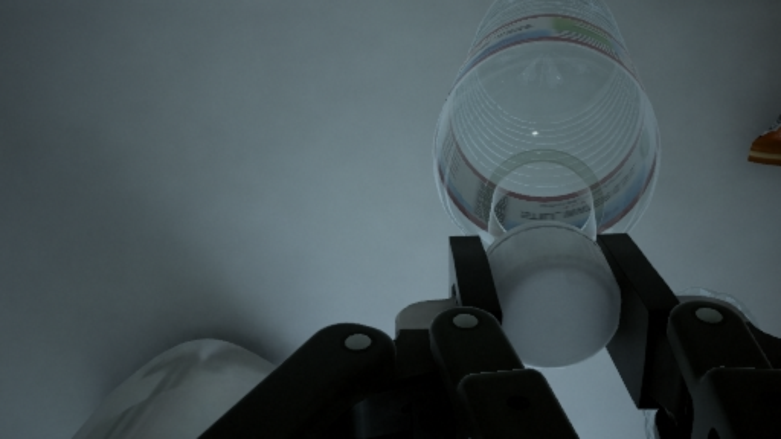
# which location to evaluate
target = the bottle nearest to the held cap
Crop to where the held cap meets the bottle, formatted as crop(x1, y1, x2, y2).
crop(370, 90, 660, 380)
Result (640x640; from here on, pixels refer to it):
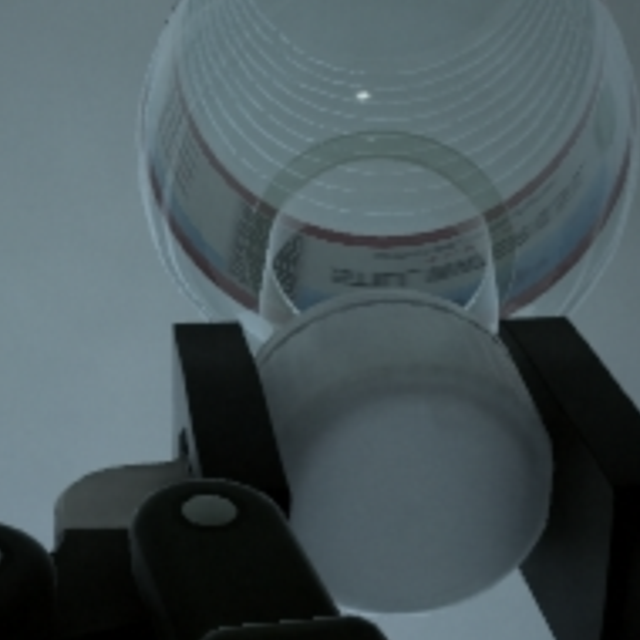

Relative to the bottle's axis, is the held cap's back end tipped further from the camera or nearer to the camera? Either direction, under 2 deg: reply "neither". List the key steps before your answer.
Leading end at [376, 418]
10 mm back along its center line: [394, 470]
If it were straight, that would be at [375, 471]
The difference has a component of 0.4 px nearer to the camera
At about 9.13 px/mm, that's 0.4 / 9.13 = 0.0 mm
Its back end leans asin(0.0 / 10) = 0° that way
=> neither

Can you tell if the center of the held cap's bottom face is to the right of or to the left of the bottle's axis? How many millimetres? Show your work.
Leading end at [376, 418], bottle at [378, 260]
Gap along the axis ≈ 25.0 mm
Pushed straight on, it lands at [378, 307]
Its miss has a component of 1.6 px to the right
Scale that way ≈ 9.11 px/mm
Offset = 1.6 / 9.11 = 0.2 mm
=> 0.2 mm right

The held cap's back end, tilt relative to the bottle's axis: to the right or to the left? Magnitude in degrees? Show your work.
Leading end at [376, 418]
10 mm back along its center line: [394, 470]
If it were straight, that would be at [375, 471]
The difference has a component of 19.2 px to the right
At about 10.88 px/mm, that's 19.2 / 10.88 = 1.8 mm
Its back end leans asin(1.8 / 10) = 10° that way, so its leading end points to the left
=> 10 deg right

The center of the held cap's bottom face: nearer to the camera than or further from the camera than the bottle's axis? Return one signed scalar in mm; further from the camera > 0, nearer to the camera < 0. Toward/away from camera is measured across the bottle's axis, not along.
5.9

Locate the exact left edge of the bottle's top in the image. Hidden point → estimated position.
[244, 257]

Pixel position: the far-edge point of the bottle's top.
[375, 377]

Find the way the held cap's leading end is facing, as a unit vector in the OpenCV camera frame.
[0.01, -0.42, 0.91]
